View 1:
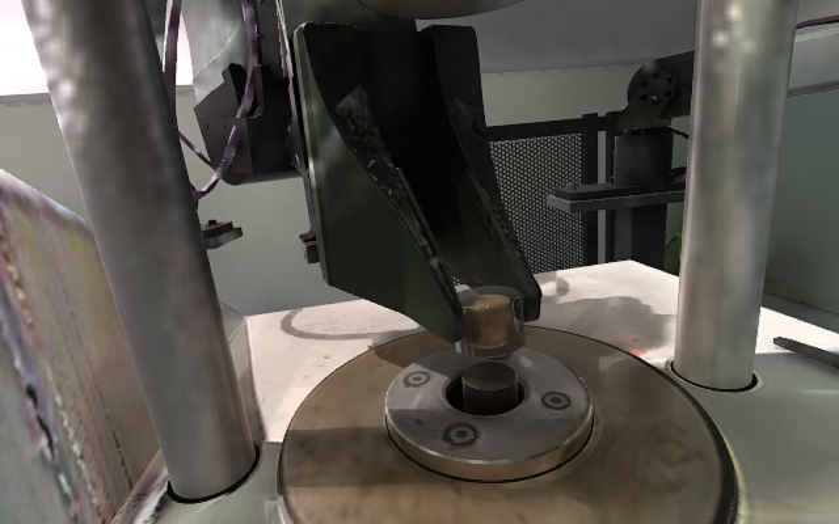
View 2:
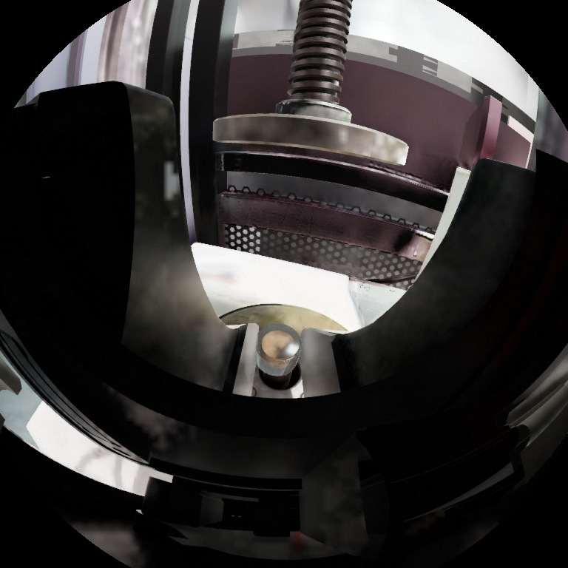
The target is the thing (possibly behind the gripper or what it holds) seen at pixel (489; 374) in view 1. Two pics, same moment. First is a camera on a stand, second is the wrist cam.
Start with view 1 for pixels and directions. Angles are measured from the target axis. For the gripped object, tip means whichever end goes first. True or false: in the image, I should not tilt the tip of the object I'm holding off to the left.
False
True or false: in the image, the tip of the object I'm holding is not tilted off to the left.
True
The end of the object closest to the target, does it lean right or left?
It leans right.
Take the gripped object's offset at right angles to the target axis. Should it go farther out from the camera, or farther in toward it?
Farther in toward the camera, 3 mm.
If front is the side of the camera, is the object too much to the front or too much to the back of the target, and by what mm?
Too much to the back, 3 mm.
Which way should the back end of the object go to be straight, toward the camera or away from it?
Toward the camera, by 4°.
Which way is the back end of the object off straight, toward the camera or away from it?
Away from the camera, by 4°.
